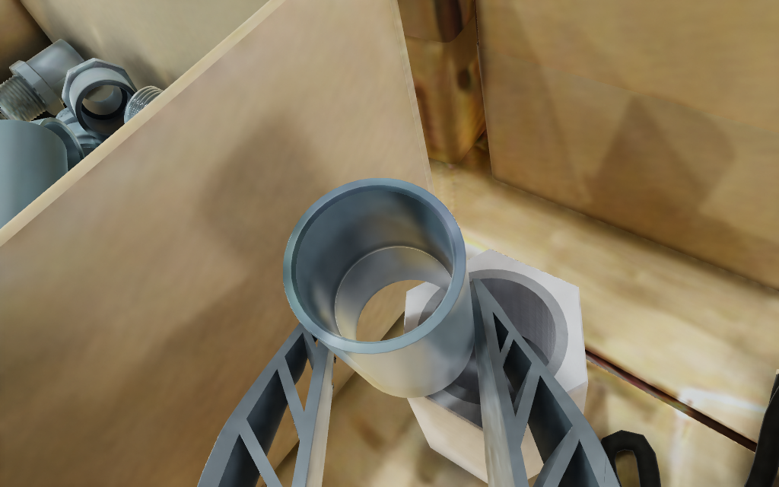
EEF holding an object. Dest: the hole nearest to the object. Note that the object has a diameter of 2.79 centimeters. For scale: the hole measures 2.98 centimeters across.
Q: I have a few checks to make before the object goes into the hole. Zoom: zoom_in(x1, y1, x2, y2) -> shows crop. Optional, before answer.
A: zoom_in(230, 37, 680, 487)
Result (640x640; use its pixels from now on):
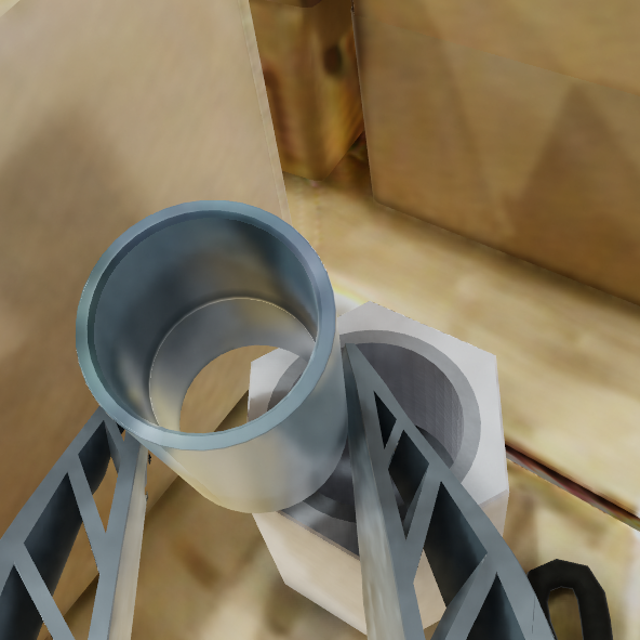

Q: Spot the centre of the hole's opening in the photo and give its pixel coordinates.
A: [370, 420]

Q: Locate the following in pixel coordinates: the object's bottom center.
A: [257, 421]

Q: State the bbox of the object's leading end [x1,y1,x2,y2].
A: [169, 335, 348, 513]

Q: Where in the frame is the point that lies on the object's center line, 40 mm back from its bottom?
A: [215, 341]

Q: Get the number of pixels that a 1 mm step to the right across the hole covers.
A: 6.1

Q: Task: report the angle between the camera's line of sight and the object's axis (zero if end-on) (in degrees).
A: 15°

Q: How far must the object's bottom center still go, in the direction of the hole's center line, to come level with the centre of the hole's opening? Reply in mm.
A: 12 mm

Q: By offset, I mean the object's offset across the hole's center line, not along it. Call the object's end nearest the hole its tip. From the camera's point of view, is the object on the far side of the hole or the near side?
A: The near side

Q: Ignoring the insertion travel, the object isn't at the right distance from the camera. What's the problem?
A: It's too close to the camera.

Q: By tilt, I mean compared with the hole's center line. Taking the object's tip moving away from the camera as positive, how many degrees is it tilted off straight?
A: 14°

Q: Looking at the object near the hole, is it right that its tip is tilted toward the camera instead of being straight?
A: No

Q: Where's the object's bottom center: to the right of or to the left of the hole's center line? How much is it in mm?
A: left, 17 mm

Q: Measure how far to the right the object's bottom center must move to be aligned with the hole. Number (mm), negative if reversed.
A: 17

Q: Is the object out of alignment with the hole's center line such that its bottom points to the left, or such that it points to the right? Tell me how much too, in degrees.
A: 0°
